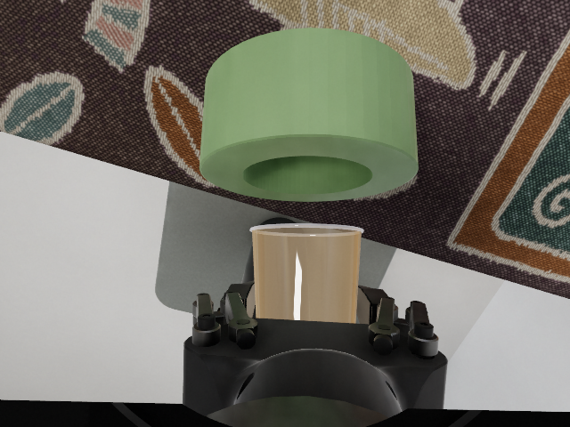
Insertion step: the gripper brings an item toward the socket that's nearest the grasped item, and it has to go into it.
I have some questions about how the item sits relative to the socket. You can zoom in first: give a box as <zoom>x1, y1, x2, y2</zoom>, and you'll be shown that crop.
<zoom>160, 100, 410, 350</zoom>
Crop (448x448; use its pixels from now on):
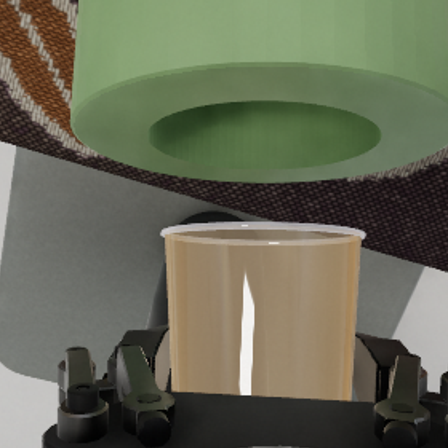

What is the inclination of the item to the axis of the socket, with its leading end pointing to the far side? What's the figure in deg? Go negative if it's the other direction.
-3

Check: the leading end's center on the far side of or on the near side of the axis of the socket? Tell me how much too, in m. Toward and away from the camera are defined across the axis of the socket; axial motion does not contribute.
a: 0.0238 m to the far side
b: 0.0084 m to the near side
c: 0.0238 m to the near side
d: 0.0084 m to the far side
a

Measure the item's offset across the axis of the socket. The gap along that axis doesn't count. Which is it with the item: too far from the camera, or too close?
Too far from the camera, 23.8 mm.
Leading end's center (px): [262, 232]
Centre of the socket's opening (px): [262, 141]
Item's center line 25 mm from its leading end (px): [261, 303]
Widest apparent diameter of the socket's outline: 234 px
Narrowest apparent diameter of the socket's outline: 69 px
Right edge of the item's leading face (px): [364, 233]
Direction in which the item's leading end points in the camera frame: [0.02, -0.99, 0.14]
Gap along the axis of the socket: 0.0264 m
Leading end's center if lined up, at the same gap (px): [262, 221]
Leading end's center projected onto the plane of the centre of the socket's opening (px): [262, 160]
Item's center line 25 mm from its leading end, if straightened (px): [261, 303]
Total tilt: 3 deg
